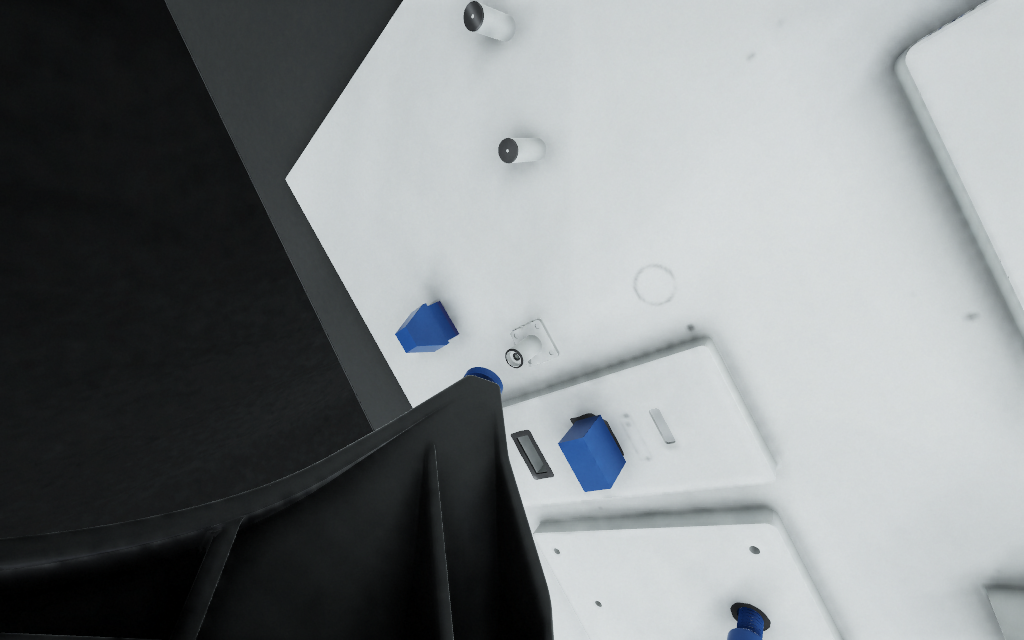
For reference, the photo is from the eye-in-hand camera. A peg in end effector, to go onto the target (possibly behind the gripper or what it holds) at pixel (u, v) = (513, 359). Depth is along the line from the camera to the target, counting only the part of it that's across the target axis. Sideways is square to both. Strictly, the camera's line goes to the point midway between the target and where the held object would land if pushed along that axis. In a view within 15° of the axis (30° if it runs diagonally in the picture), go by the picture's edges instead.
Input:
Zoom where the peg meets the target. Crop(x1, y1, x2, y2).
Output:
crop(440, 320, 540, 420)
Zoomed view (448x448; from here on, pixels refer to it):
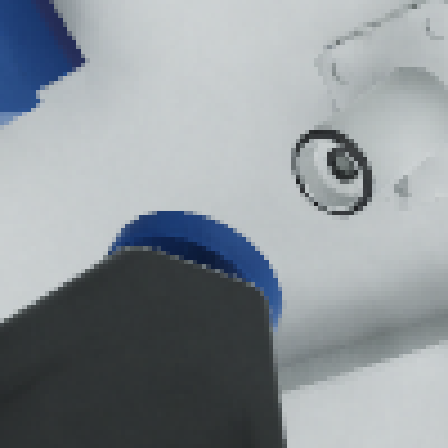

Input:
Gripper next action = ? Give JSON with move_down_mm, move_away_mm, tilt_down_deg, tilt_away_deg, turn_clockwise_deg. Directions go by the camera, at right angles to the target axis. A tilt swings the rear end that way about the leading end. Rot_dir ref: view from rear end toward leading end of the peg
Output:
{"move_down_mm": -0.4, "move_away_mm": 0.2, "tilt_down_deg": -18, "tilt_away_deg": 2, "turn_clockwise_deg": 0}

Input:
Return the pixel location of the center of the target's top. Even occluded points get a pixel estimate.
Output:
(329, 174)

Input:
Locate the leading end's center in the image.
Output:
(198, 278)

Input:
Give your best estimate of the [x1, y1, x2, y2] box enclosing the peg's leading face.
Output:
[113, 205, 285, 347]

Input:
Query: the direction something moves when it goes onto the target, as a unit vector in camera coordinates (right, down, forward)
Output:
[0.54, -0.33, 0.78]

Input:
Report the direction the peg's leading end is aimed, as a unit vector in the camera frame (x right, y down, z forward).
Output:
[0.31, -0.54, 0.79]

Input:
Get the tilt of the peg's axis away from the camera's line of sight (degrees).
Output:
47

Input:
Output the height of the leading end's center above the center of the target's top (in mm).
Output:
20.2

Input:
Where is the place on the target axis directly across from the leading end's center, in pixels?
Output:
(194, 275)

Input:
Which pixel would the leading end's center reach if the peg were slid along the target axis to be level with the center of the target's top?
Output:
(333, 177)
